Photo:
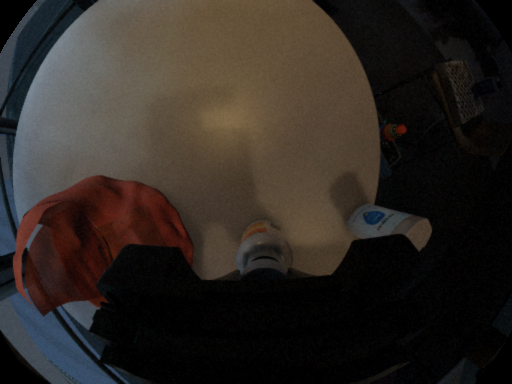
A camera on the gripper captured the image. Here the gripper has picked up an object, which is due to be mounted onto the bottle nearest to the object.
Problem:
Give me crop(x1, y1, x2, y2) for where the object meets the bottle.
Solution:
crop(210, 220, 310, 320)
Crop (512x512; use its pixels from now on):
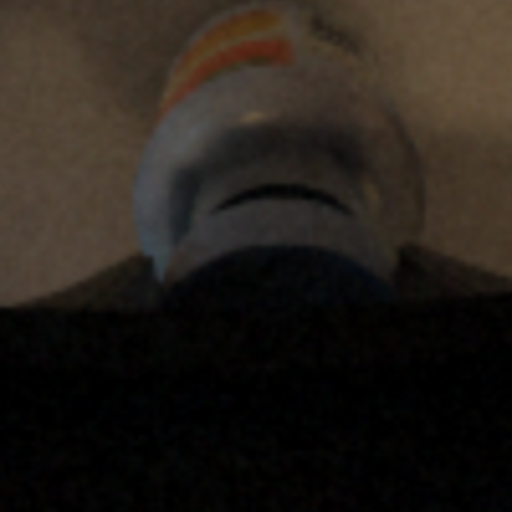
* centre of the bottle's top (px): (281, 267)
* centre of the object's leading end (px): (279, 296)
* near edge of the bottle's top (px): (279, 183)
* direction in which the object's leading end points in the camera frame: [0.03, -0.19, 0.98]
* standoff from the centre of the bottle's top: 6 mm
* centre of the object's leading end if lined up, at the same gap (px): (281, 282)
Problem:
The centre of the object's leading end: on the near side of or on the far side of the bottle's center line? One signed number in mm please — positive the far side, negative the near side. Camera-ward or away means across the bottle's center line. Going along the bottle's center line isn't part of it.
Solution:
+2
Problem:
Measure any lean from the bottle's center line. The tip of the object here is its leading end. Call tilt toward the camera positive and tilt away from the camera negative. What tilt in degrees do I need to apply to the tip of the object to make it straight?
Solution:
-7°
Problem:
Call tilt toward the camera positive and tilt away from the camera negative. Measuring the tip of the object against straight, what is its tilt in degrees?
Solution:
+7°
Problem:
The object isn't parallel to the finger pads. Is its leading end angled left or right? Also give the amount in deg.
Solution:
Can't tell exactly from this view: somewhere between 55 degrees left and 8 degrees right. I'd look again from closer, or from another side.
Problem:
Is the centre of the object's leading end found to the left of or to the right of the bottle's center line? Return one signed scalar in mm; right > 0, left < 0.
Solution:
0
